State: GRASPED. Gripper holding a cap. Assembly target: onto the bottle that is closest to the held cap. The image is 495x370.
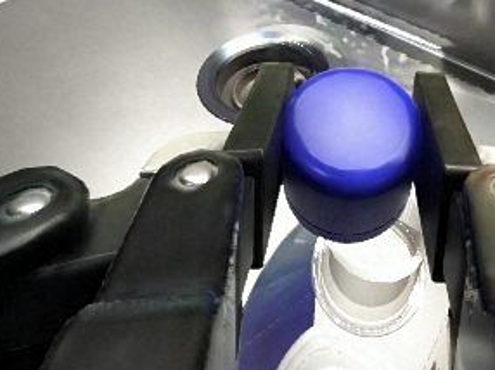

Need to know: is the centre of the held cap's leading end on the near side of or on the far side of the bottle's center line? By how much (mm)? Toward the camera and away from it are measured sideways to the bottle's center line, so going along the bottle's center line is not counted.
far side, 3.3 mm
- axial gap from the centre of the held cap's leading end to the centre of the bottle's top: 11.9 mm
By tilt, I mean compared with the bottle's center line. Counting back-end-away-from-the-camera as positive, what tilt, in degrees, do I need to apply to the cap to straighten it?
4 degrees
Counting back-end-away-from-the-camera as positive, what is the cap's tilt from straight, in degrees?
-4 degrees
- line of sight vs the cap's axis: 29°
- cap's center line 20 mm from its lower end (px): [352, 122]
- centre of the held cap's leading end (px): [347, 174]
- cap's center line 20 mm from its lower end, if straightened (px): [353, 116]
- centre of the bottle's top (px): [377, 222]
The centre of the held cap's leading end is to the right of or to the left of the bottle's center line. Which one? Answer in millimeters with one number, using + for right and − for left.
-8.6
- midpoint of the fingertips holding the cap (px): [350, 105]
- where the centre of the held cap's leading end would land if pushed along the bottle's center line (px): [344, 203]
